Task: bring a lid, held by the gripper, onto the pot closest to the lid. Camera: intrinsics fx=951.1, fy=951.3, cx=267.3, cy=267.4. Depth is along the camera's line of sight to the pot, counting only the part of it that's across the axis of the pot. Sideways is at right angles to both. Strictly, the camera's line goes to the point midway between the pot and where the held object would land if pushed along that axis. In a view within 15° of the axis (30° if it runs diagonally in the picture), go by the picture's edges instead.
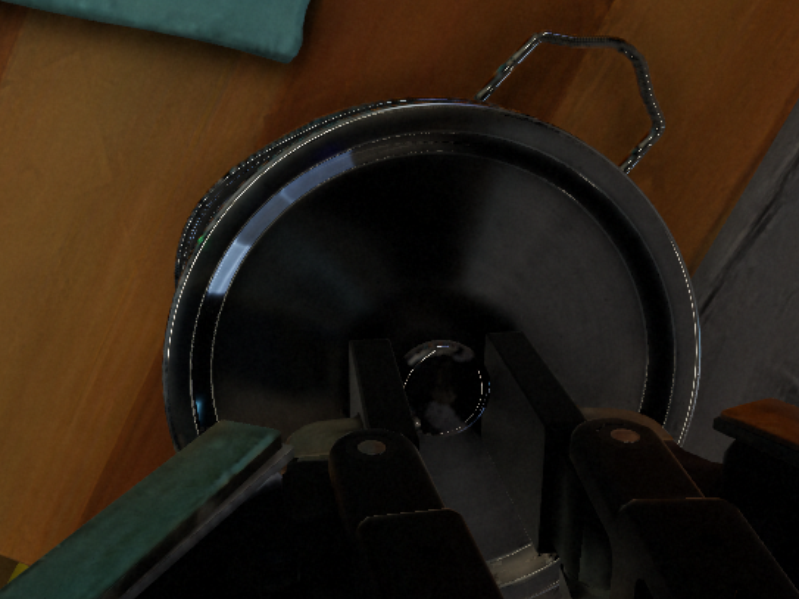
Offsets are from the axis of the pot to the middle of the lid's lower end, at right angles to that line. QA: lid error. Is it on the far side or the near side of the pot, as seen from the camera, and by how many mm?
Near side, 1 mm

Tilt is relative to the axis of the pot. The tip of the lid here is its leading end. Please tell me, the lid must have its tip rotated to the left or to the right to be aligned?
To the right.

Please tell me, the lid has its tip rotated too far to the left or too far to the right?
Too far to the left.

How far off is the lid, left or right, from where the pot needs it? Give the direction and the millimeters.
1 mm left

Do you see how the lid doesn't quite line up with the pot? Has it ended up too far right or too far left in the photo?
It's ended up too far left.

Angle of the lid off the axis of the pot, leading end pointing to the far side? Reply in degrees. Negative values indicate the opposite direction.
+4

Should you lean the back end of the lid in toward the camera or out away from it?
away
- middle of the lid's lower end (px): [429, 370]
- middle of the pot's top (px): [410, 323]
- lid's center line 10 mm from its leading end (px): [440, 387]
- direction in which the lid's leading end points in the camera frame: [-0.02, -0.19, 0.98]
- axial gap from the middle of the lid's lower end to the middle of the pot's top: 27 mm
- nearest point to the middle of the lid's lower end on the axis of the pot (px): [435, 371]
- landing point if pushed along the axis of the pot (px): [405, 323]
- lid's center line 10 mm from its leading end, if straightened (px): [440, 391]
